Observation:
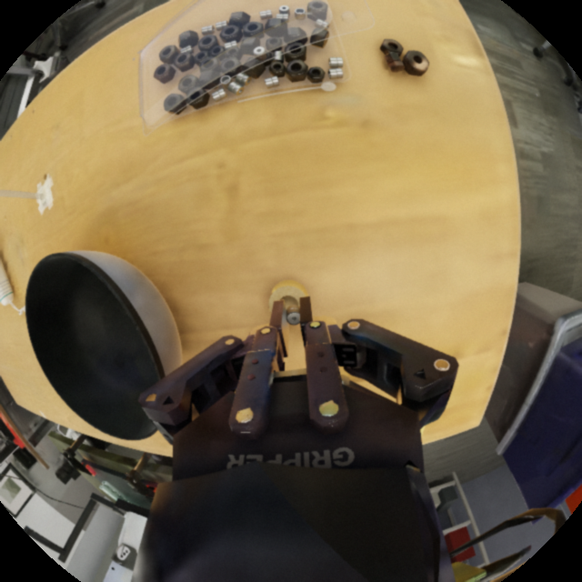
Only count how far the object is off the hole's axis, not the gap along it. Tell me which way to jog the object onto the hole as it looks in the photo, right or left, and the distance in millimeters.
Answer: Left, 4.7 millimeters
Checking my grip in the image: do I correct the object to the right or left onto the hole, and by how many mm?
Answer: Left, 4.7 mm
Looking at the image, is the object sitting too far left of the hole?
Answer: No
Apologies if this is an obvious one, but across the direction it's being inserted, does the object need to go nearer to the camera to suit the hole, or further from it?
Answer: further
